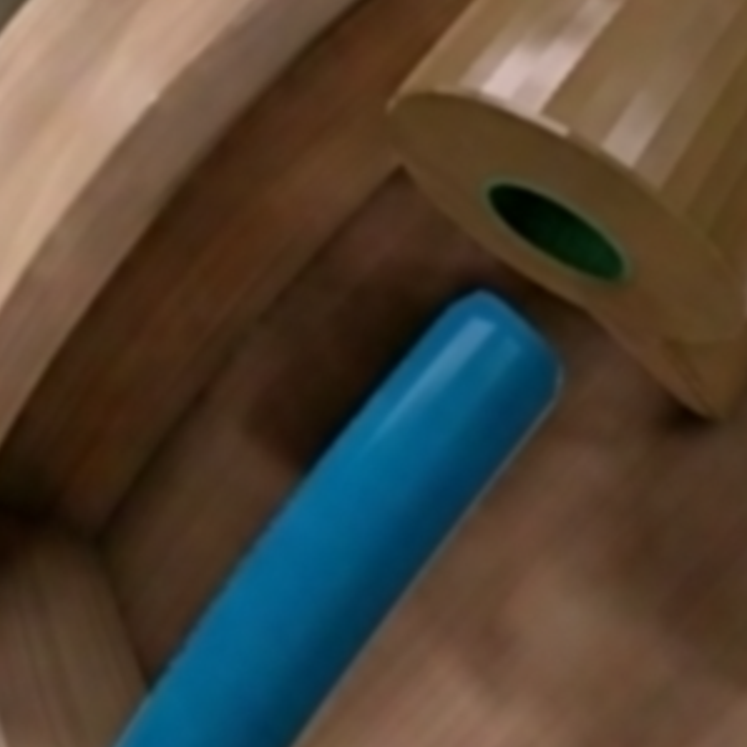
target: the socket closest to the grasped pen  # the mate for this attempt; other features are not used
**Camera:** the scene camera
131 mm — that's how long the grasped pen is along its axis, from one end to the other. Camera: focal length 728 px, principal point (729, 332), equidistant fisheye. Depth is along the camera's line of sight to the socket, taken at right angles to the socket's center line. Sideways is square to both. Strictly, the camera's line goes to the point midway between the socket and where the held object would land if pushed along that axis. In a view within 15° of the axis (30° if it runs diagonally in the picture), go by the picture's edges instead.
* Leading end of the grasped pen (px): (520, 329)
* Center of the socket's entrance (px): (554, 233)
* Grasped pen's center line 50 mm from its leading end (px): (233, 697)
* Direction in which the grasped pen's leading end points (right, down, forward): [0.54, -0.73, 0.43]
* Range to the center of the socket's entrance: 8.1 cm
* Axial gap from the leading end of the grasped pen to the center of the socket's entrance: 11.2 mm
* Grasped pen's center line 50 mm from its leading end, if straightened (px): (310, 731)
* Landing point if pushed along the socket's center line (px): (572, 244)
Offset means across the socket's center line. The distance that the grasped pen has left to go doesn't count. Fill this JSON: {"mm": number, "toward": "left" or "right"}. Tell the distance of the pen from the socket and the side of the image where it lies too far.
{"mm": 2.4, "toward": "right"}
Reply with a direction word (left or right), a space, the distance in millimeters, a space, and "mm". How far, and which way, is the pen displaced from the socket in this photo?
right 2.4 mm
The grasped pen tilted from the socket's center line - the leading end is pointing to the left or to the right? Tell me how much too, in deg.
Right, 10 degrees
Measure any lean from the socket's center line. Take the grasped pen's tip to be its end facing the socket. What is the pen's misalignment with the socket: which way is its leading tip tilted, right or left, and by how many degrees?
Right, 10 degrees
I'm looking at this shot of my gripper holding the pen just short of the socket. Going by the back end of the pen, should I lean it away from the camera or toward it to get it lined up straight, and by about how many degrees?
Away from the camera, 5°
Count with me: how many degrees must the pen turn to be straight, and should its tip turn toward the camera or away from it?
5 degrees, toward the camera.
